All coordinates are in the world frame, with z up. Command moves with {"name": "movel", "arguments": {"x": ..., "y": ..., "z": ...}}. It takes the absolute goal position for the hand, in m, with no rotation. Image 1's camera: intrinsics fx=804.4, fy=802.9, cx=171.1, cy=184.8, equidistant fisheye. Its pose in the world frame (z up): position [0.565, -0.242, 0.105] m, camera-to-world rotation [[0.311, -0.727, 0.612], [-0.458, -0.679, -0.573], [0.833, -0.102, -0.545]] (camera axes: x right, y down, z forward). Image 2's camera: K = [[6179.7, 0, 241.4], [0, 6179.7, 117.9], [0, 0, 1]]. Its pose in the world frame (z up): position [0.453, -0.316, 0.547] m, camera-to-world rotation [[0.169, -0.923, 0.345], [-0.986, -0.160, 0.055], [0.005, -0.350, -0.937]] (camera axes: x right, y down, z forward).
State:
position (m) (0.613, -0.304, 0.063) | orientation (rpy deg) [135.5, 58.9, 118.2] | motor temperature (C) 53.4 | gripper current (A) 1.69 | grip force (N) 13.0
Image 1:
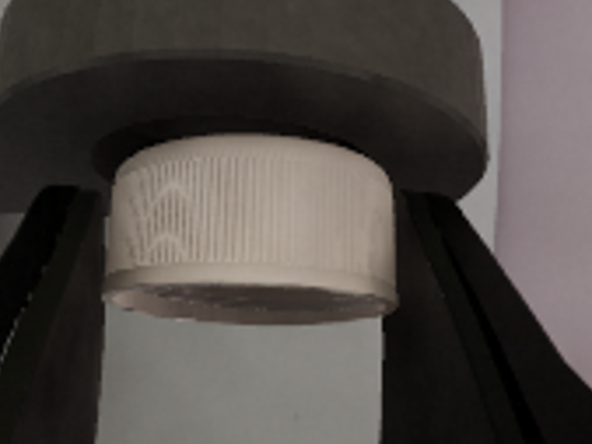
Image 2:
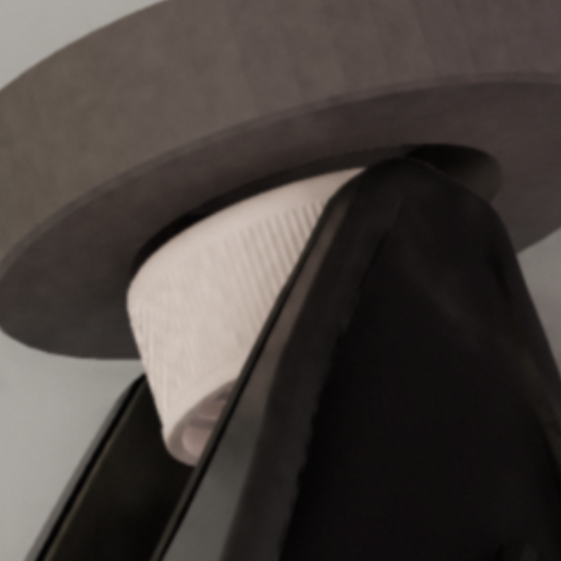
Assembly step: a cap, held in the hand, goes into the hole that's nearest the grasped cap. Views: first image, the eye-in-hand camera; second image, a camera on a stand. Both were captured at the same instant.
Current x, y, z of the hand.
(0.613, -0.304, 0.063)
